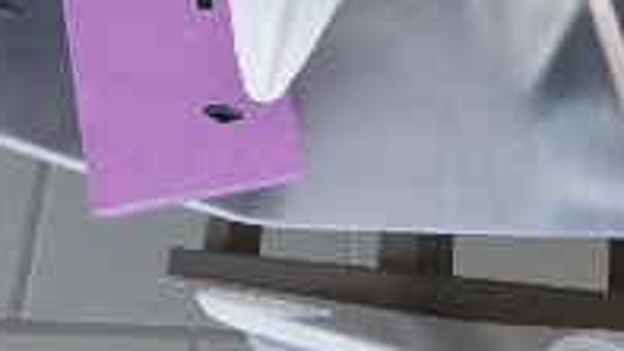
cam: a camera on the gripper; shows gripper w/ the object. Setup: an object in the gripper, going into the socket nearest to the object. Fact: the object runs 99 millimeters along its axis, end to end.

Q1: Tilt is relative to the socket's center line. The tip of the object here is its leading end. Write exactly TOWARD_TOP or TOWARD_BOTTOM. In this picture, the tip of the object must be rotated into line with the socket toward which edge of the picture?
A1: TOWARD_TOP
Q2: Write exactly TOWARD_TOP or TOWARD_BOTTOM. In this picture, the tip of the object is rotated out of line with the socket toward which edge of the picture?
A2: TOWARD_BOTTOM
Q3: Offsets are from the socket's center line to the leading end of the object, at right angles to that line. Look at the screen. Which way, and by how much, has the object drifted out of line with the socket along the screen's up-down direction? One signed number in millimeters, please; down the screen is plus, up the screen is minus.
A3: +1 mm
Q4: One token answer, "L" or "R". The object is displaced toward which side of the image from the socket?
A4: R
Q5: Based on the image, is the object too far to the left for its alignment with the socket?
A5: No
